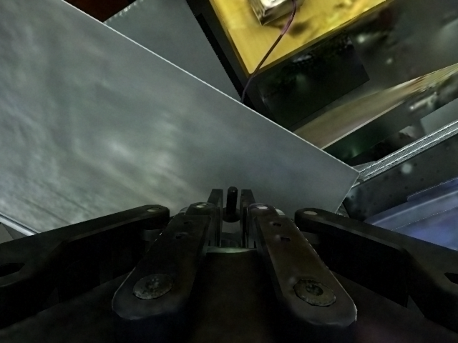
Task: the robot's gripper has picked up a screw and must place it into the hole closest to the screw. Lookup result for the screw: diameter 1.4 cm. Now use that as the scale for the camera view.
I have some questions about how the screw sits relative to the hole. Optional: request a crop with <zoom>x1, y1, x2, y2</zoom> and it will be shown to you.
<zoom>170, 180, 270, 280</zoom>
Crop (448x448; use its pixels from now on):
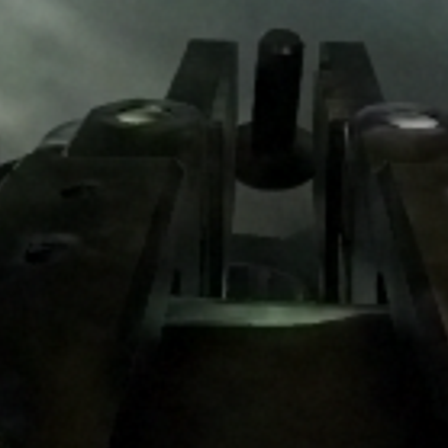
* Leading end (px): (269, 175)
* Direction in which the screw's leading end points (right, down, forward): [-0.06, 0.91, 0.41]
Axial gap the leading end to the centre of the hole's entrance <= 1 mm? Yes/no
No
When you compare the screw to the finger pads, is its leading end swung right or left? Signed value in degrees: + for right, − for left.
-2.7
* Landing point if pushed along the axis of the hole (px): (261, 291)
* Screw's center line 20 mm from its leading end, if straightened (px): (280, 32)
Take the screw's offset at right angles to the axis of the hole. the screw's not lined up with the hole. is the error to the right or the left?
to the right
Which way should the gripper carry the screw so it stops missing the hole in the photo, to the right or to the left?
It should carry it to the left.
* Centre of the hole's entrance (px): (244, 291)
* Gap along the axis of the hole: 16.9 mm
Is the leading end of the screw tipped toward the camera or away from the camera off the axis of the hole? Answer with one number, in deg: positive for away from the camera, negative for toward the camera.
+17.9
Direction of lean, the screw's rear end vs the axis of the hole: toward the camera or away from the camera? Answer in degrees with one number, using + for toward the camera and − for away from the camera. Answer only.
+17.9
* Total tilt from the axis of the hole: 17.9 degrees
